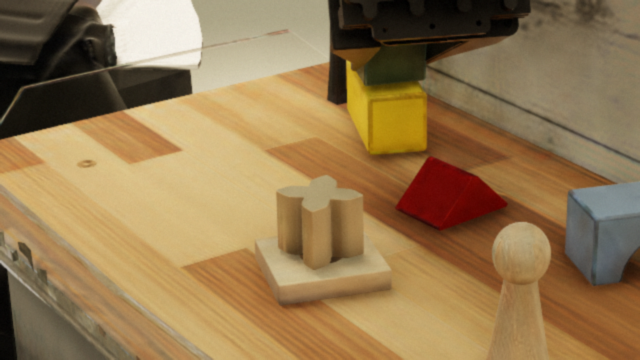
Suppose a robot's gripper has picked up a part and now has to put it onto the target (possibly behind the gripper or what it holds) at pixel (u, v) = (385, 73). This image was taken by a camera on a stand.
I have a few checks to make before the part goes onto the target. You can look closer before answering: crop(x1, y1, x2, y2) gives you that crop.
crop(330, 0, 470, 140)
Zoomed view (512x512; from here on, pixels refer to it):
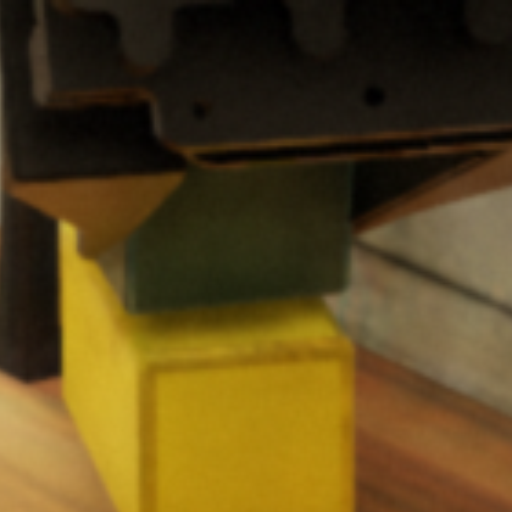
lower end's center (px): (208, 260)
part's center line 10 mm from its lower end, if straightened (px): (208, 187)
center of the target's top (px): (202, 268)
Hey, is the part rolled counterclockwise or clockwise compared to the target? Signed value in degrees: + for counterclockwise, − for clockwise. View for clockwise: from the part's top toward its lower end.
5
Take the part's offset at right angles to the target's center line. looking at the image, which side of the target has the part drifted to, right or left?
right
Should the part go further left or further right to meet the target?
left
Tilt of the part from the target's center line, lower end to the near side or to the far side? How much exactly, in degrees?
far side, 6°
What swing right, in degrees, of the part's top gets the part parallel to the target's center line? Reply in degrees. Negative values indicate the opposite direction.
-1
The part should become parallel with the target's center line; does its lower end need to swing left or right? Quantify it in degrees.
right, 1°
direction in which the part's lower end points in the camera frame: [0.00, 0.87, 0.49]
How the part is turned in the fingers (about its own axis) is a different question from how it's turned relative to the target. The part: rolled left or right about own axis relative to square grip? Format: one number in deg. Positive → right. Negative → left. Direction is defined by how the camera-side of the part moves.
2
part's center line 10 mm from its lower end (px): (209, 189)
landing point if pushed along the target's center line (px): (208, 274)
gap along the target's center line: 0.002 m
